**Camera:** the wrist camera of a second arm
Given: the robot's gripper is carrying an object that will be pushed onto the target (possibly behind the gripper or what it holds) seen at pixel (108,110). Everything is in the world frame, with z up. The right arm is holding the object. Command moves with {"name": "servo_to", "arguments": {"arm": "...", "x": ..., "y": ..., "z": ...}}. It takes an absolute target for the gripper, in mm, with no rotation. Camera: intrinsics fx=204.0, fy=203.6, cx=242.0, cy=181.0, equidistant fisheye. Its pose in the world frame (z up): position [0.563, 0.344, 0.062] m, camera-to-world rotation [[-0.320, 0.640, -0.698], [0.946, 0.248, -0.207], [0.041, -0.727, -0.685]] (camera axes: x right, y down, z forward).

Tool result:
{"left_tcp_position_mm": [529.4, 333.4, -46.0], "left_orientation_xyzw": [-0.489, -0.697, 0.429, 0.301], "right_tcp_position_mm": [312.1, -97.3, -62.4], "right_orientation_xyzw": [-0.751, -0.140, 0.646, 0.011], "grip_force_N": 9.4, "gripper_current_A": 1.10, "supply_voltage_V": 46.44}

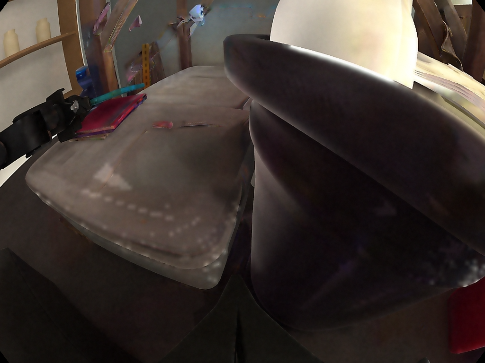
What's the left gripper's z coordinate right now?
-46.0
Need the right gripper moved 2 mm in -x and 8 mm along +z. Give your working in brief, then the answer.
Now at [312.1, -97.3, -62.4]
Move by [-2.0, 0.0, 8.0]
x: 312.1 - 2.0 = 310.1
y: -97.3 + 0.0 = -97.3
z: -62.4 + 8.0 = -54.4
Final answer: {"name": "servo_to", "arguments": {"arm": "right", "x": 310.1, "y": -97.3, "z": -54.4}}
